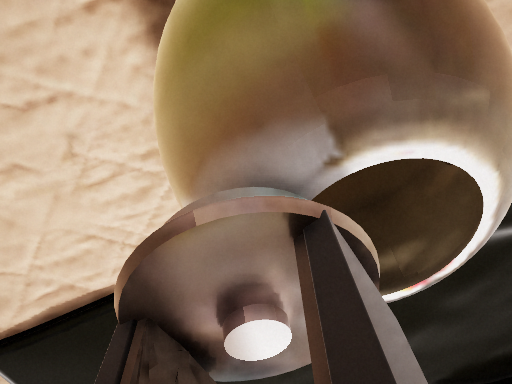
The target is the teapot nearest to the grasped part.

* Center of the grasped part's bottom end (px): (244, 261)
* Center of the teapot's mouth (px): (383, 238)
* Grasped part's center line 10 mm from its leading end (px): (251, 303)
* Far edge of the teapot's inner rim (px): (392, 293)
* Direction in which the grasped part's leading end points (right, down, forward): [-0.15, -0.63, 0.76]
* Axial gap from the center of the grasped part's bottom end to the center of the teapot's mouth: 0.11 cm
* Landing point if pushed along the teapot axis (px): (243, 256)

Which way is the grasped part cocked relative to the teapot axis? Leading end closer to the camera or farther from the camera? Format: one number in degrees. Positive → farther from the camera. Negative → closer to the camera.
3.3

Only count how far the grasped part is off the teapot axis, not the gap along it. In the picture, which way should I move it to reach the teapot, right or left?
right

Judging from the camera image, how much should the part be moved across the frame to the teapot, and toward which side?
26.4 mm toward the right
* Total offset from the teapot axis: 2.74 cm
